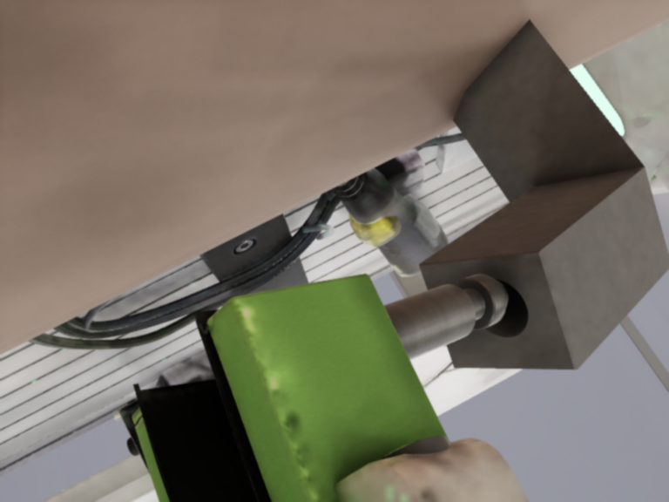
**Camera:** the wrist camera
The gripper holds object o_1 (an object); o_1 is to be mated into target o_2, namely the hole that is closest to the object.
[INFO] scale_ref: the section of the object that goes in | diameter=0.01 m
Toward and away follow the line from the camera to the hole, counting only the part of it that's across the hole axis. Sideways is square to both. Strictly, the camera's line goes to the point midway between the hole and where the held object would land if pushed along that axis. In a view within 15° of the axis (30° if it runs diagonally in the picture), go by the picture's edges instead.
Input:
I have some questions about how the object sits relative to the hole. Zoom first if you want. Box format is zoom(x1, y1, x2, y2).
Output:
zoom(340, 210, 590, 460)
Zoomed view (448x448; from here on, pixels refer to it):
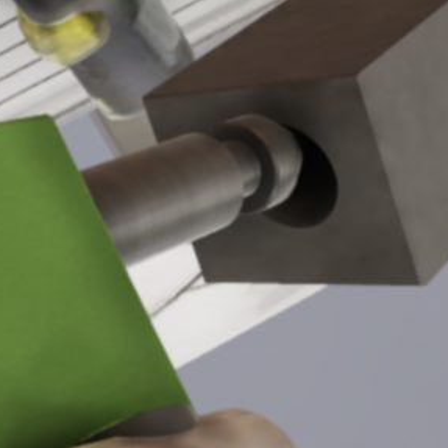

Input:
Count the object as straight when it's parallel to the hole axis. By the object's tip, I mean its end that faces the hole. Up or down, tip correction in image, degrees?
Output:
Up 10°

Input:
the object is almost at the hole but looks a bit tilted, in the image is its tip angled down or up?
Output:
its tip is angled down.

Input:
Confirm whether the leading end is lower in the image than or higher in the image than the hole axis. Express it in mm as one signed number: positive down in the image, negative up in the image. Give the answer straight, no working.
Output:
-2.4

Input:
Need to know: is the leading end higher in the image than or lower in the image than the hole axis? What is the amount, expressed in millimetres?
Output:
higher, 2.4 mm

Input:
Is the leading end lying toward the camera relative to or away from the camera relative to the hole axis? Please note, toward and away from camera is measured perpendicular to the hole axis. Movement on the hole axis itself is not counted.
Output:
toward

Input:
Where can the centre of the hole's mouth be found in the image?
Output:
(285, 176)

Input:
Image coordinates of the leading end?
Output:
(278, 152)

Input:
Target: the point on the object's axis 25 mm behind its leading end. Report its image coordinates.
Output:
(132, 208)

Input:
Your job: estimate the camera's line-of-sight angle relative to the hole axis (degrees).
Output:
41 deg

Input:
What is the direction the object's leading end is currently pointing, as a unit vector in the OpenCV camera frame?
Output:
[0.70, -0.17, 0.70]

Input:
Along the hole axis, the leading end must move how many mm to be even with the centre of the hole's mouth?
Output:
1.8 mm

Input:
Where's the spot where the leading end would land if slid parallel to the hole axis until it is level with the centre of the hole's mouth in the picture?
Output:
(286, 146)

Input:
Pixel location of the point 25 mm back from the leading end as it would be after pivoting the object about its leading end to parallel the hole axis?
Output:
(145, 261)
